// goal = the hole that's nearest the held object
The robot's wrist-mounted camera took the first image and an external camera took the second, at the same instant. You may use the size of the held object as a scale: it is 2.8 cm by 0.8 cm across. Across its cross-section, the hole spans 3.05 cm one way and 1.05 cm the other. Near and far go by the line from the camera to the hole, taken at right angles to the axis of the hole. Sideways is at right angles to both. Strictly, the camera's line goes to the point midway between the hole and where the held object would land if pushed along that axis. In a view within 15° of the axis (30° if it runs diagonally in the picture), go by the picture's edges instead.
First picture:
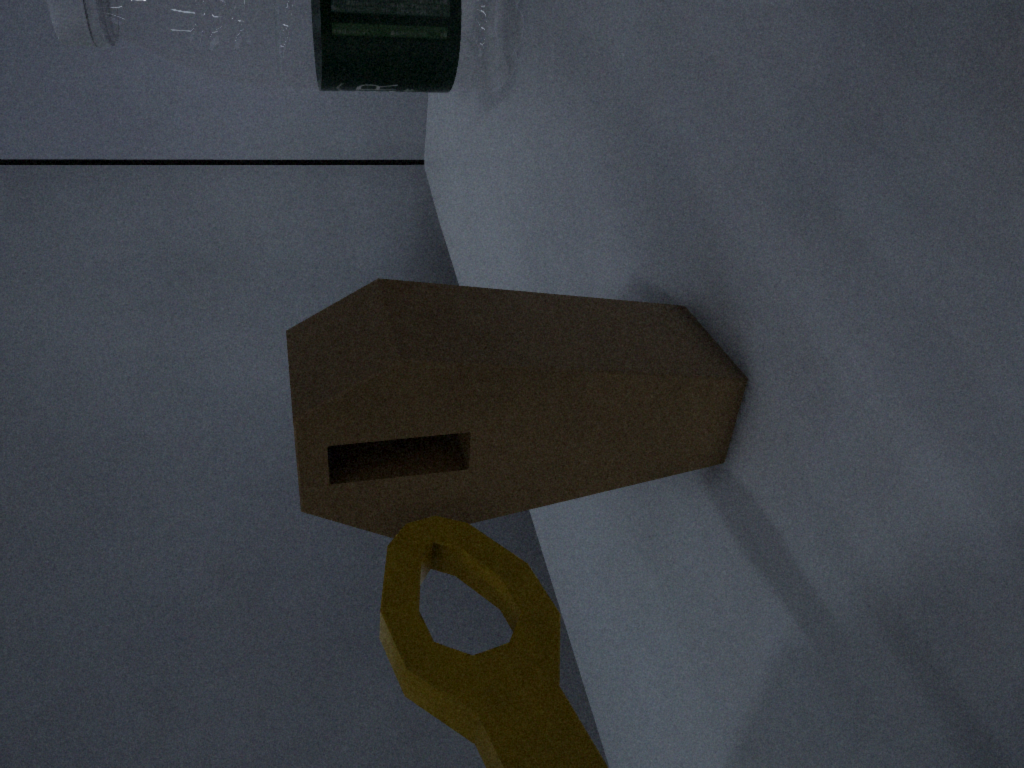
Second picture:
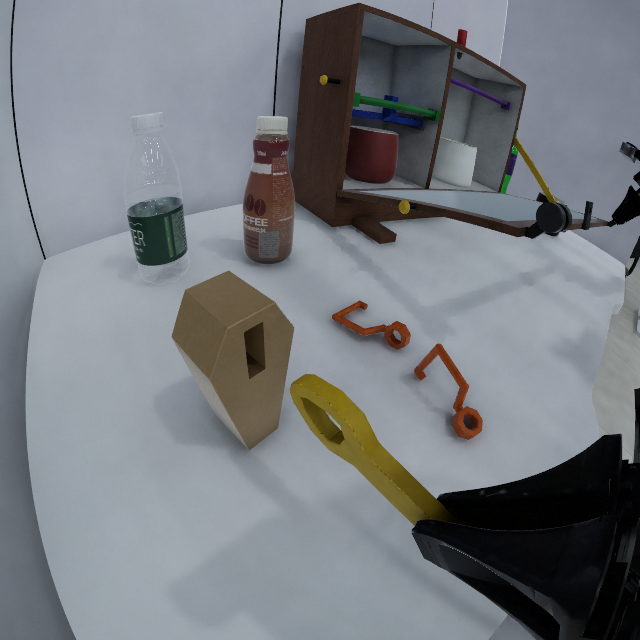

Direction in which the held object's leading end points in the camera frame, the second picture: [-0.67, -0.65, 0.36]
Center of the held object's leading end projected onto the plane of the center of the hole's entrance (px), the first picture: [400, 451]
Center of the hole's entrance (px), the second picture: [255, 352]
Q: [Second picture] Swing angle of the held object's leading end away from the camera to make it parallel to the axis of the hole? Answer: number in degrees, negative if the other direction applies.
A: +9
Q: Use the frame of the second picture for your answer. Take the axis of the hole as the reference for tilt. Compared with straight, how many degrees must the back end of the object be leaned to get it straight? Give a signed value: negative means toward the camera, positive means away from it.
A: -9°
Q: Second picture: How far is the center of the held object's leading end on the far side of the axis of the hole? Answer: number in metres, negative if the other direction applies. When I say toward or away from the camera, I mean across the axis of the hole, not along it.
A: +0.001
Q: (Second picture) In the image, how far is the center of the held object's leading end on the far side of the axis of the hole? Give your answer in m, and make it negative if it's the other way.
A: +0.001
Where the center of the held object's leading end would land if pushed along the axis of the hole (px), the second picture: [258, 350]
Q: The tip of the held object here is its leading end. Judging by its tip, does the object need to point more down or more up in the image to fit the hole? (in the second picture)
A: down
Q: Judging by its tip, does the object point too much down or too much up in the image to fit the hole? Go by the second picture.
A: up
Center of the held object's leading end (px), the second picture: [297, 381]
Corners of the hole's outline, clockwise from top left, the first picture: [327, 446], [471, 432], [468, 469], [329, 484]
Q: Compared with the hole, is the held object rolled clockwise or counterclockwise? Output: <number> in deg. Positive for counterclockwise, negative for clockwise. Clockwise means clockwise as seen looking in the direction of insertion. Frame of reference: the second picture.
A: -1
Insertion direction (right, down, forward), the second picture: [-0.74, -0.48, 0.48]
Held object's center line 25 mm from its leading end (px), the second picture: [338, 426]
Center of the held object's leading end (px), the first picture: [419, 533]
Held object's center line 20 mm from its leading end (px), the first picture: [462, 613]
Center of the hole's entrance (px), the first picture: [400, 458]
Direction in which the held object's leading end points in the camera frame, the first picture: [-0.45, -0.57, 0.69]
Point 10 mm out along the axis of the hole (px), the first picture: [407, 488]
